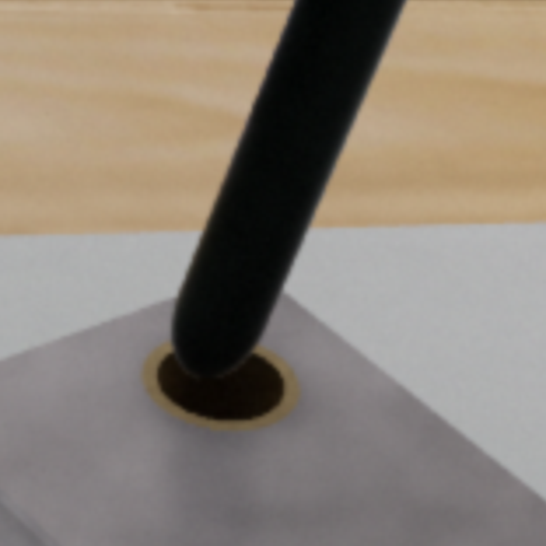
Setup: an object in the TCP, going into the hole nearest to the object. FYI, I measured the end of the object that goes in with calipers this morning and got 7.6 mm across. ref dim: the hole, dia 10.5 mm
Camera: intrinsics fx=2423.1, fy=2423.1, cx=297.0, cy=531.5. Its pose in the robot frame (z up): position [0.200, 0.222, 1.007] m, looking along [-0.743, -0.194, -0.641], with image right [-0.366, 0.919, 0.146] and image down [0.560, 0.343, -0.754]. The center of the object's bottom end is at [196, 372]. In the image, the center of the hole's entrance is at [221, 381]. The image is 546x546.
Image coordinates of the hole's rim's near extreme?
[215, 420]

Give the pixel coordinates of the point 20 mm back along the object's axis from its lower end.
[279, 171]

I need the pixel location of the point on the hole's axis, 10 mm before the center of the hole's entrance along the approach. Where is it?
[237, 280]

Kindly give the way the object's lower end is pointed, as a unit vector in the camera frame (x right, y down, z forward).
[-0.34, 0.73, 0.59]

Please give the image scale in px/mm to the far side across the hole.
7.3

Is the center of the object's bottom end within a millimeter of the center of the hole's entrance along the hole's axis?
Yes

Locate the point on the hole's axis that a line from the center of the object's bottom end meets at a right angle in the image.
[221, 376]

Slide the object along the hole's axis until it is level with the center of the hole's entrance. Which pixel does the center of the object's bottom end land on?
[195, 376]

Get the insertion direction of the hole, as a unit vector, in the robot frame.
[0.00, 0.00, -1.00]

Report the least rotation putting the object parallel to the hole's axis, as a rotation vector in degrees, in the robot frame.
[10, 5, 0]

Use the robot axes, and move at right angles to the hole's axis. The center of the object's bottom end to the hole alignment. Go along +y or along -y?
+y

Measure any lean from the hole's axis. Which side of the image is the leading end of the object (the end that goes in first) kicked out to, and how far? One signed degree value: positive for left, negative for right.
11°

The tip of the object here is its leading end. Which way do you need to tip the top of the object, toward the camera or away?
toward

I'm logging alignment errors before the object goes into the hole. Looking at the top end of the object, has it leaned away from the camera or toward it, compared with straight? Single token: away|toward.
away

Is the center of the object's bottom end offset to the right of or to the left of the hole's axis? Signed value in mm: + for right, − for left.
-2.1

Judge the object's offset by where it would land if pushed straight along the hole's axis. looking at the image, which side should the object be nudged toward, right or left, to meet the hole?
right

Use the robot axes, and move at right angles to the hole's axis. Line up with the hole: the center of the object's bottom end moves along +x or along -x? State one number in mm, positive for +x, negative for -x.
-0.6

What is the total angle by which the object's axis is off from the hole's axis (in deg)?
12
